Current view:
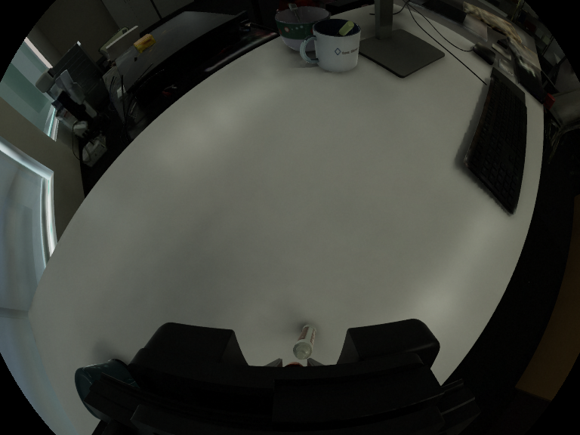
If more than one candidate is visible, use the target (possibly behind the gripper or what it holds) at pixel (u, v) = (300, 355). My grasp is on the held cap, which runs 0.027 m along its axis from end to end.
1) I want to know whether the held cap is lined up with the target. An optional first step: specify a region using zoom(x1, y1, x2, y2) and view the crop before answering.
zoom(260, 320, 360, 420)
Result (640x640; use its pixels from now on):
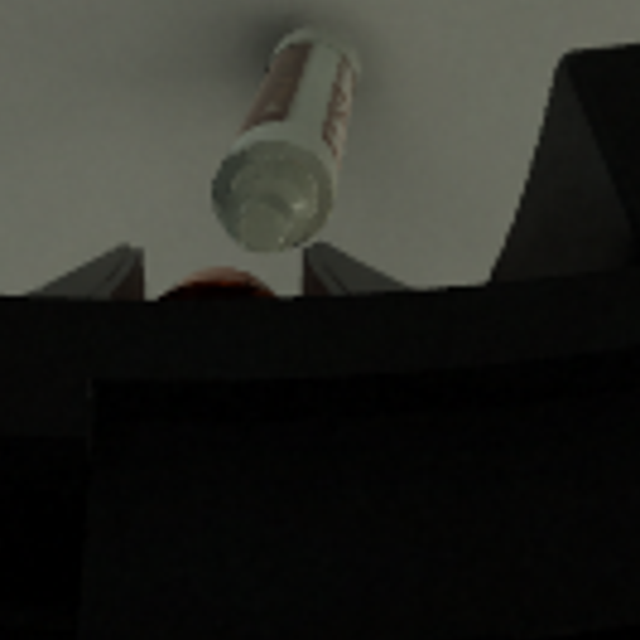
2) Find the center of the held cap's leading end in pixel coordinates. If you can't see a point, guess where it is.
[223, 326]
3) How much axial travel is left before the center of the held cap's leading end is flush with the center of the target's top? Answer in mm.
23 mm
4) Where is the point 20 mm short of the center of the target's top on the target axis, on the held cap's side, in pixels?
[250, 280]
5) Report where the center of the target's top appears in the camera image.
[261, 229]
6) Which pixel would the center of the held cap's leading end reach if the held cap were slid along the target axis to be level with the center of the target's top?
[239, 263]
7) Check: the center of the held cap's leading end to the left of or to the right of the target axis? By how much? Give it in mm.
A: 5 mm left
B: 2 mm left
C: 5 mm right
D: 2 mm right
B
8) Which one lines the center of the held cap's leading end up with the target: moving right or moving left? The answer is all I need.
right
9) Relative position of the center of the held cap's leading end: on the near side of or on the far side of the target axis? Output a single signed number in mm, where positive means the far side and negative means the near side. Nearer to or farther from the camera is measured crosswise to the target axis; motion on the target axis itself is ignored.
5
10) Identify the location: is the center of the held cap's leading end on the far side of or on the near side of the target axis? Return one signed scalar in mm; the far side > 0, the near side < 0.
5
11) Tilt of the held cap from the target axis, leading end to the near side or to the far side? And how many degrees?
Hard to tell from this view: probably between 15 degrees to the near side and 17 degrees to the far side. I'd look again from closer, or from another side.
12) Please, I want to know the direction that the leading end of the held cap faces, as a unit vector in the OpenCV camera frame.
[0.08, 0.46, 0.88]
